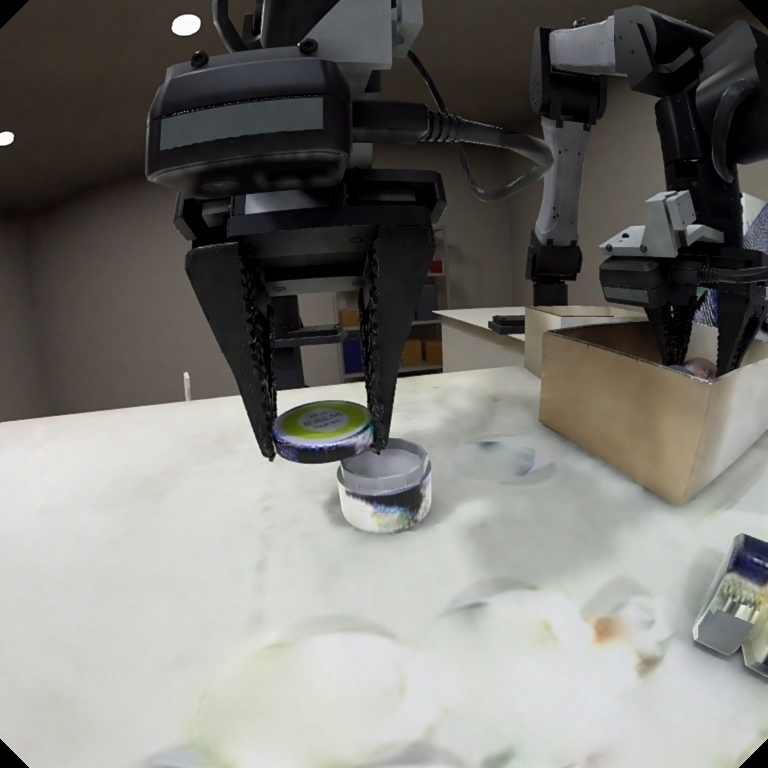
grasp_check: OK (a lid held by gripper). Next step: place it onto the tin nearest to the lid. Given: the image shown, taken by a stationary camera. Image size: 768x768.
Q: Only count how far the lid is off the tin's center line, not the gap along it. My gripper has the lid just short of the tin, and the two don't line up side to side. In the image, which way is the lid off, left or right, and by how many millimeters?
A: Left, 23 mm
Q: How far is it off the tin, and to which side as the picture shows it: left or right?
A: 23 mm to the left
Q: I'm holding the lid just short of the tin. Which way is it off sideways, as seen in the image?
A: Left.
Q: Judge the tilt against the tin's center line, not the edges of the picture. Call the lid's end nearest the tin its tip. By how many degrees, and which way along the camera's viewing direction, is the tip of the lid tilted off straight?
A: 4° away from the camera
